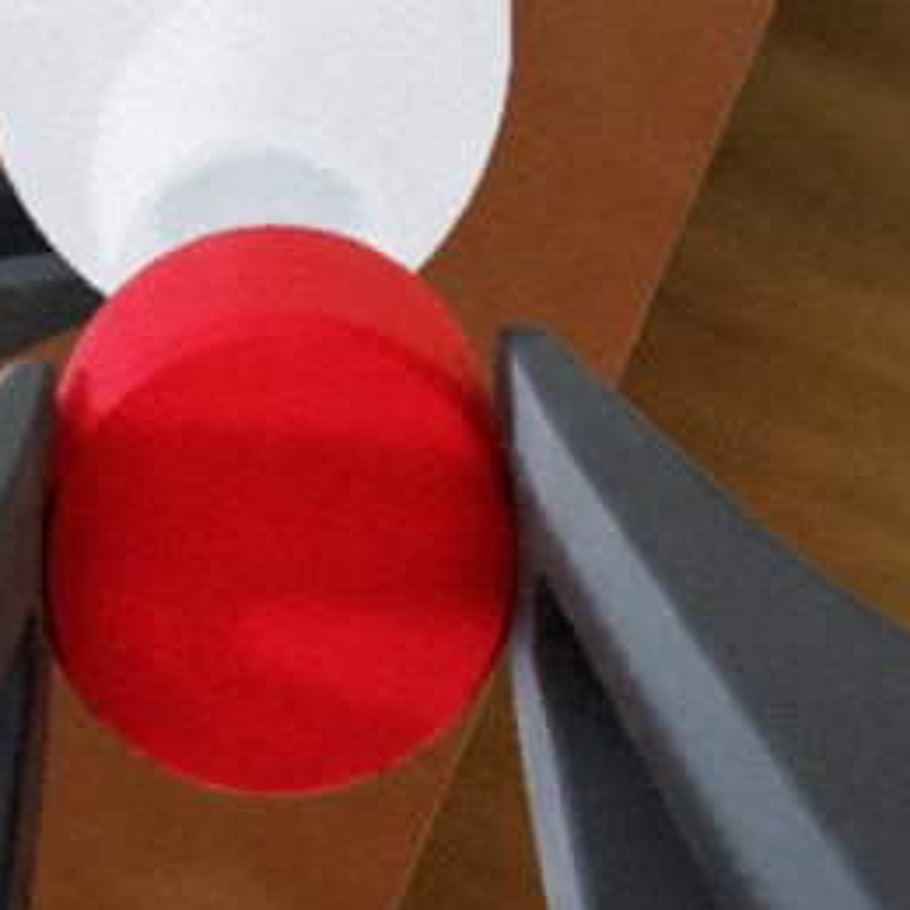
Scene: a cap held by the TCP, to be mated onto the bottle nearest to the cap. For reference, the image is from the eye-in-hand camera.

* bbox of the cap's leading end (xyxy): [53, 222, 490, 653]
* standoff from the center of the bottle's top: 20.3 mm
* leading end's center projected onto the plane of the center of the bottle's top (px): (264, 317)
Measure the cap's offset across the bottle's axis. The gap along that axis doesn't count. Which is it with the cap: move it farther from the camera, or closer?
Move it closer to the camera, 3.1 mm.
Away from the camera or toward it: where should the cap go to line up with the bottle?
Toward it
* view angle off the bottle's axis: 22 deg
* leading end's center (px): (272, 438)
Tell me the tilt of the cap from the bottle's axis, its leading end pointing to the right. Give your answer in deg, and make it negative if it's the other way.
0
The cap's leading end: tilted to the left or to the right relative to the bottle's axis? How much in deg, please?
0 deg
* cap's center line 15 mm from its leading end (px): (280, 560)
